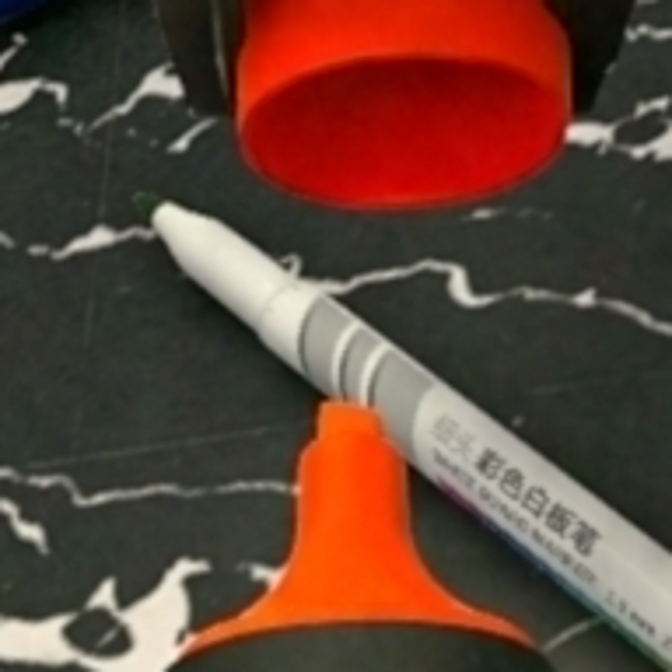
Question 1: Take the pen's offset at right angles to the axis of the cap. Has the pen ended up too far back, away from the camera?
Yes
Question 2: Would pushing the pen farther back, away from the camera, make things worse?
Yes
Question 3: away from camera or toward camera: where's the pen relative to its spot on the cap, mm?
away from camera, 2.2 mm
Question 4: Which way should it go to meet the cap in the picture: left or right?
Right
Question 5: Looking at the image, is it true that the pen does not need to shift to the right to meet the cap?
No
